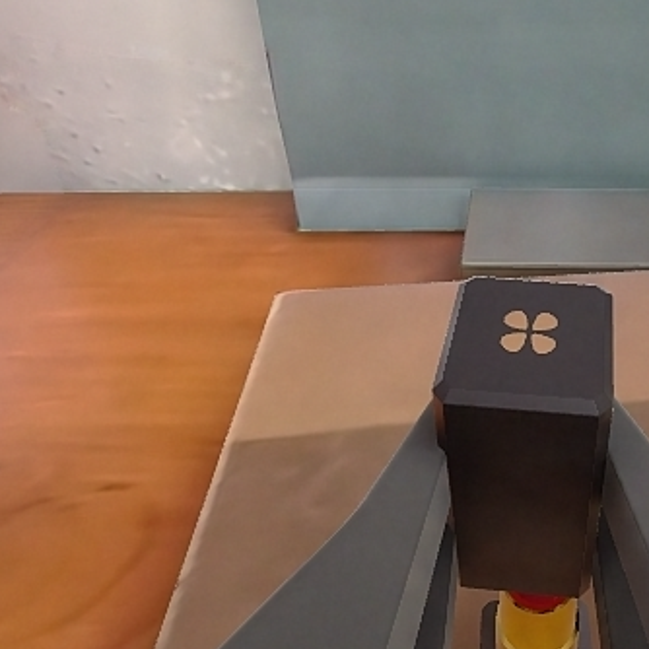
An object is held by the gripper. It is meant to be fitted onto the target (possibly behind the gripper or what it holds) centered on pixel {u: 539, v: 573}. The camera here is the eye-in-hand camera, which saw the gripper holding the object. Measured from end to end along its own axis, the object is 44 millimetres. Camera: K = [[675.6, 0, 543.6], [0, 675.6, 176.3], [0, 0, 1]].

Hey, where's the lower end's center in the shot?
x=526, y=523
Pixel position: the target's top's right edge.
x=579, y=574
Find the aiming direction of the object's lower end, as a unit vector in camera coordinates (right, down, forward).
[-0.02, 0.82, 0.57]
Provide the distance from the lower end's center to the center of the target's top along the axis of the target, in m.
0.0120
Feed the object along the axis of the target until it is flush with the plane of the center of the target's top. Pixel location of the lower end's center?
x=525, y=571
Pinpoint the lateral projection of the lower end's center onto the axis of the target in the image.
x=541, y=525
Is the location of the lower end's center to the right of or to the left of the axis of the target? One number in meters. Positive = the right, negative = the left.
-0.0024
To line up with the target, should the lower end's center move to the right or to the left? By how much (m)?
0.0024 m right
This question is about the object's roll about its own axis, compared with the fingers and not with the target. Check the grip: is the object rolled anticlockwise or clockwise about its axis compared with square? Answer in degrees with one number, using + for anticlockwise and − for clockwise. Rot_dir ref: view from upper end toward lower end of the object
-7
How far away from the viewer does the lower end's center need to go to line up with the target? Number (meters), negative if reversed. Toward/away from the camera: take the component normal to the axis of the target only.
-0.0003
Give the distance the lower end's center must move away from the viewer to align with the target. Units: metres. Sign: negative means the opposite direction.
-0.0003
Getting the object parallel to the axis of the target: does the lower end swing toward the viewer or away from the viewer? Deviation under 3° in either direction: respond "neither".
Toward
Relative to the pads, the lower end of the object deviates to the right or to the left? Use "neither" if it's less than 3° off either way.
neither
